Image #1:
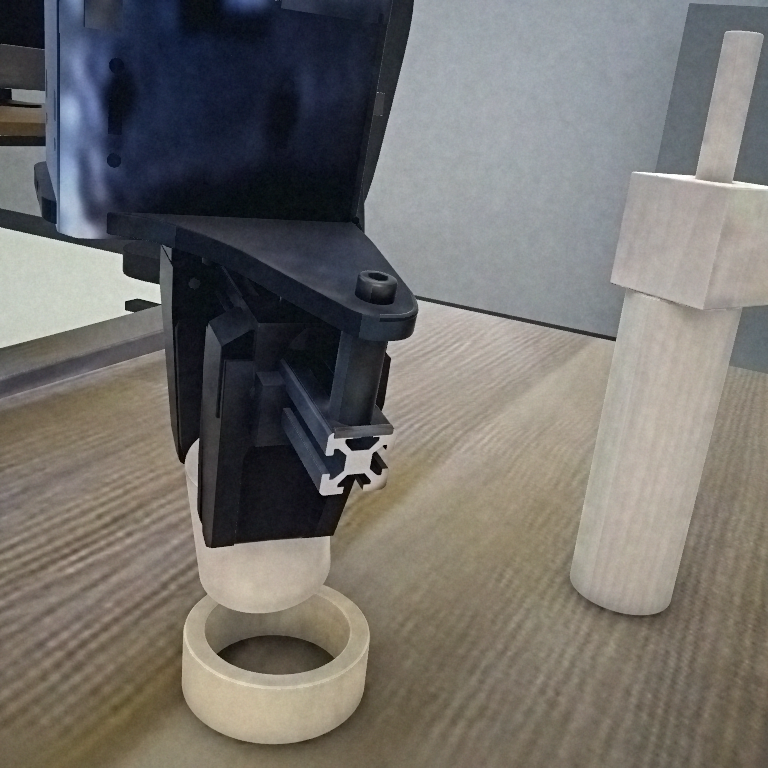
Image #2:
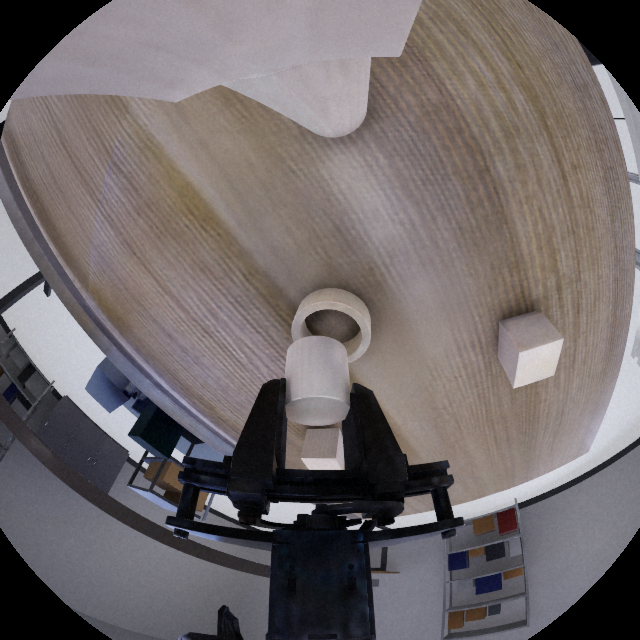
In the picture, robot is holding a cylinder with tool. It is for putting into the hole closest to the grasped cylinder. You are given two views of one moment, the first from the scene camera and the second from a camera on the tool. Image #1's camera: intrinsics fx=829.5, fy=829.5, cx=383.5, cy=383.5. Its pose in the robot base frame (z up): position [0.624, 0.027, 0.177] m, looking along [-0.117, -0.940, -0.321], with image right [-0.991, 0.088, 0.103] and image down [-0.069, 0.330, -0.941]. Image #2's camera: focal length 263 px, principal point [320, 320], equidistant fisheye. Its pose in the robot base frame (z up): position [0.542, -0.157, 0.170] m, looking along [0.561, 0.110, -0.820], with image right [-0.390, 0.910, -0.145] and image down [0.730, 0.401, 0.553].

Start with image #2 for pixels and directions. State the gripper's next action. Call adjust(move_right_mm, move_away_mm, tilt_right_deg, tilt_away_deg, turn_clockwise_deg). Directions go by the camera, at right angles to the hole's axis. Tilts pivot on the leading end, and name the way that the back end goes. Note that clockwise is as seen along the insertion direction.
adjust(4.6, -2.7, -10, -9, 0)
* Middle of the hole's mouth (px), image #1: [278, 625]
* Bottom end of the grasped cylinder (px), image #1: [265, 565]
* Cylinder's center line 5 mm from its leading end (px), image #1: [264, 548]
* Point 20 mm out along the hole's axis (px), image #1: [284, 547]
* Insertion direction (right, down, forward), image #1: [-0.10, 0.94, 0.32]
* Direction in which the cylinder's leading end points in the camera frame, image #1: [-0.01, 0.85, 0.52]
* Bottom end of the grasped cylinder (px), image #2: [316, 355]
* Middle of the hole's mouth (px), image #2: [330, 336]
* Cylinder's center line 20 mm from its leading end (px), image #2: [316, 391]
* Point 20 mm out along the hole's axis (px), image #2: [325, 363]
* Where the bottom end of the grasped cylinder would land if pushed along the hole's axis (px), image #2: [320, 338]
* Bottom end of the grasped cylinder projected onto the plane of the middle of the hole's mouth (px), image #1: [262, 614]
